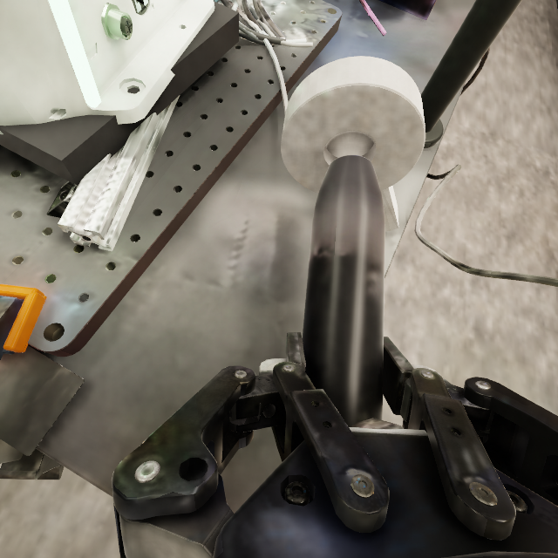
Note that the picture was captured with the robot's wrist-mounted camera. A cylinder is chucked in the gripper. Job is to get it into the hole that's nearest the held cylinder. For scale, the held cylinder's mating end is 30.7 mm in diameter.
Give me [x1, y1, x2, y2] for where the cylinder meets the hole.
[180, 70, 470, 360]
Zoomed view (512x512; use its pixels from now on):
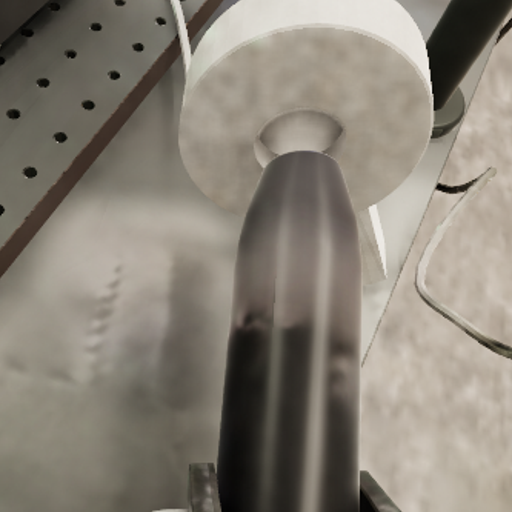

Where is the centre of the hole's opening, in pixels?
(299, 146)

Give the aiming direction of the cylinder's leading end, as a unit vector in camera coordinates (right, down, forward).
[0.10, -0.96, 0.25]

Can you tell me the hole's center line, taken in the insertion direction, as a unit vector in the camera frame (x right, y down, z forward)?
[0.11, -0.90, 0.43]

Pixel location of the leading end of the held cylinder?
(301, 171)

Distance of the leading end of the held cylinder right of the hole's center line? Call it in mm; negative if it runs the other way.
0.8

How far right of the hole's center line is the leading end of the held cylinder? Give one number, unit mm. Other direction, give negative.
0.8

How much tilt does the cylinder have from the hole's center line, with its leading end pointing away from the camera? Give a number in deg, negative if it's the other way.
-10

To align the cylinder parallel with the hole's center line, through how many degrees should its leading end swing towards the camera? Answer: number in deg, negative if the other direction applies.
-10

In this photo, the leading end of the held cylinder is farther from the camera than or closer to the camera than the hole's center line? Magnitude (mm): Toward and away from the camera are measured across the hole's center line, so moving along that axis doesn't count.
5.0 mm closer

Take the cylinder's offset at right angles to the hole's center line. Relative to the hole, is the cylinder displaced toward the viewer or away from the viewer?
Toward the viewer

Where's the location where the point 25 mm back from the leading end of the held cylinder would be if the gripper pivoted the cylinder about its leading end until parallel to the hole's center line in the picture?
(299, 231)

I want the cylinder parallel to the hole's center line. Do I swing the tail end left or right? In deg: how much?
1 degree right

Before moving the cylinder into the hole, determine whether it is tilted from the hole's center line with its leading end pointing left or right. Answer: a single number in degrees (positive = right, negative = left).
1

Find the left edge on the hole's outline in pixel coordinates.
(254, 148)

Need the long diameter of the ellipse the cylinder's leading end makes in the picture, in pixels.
78

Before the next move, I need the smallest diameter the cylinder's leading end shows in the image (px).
46

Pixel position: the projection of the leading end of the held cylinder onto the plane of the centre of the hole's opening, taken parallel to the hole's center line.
(302, 134)
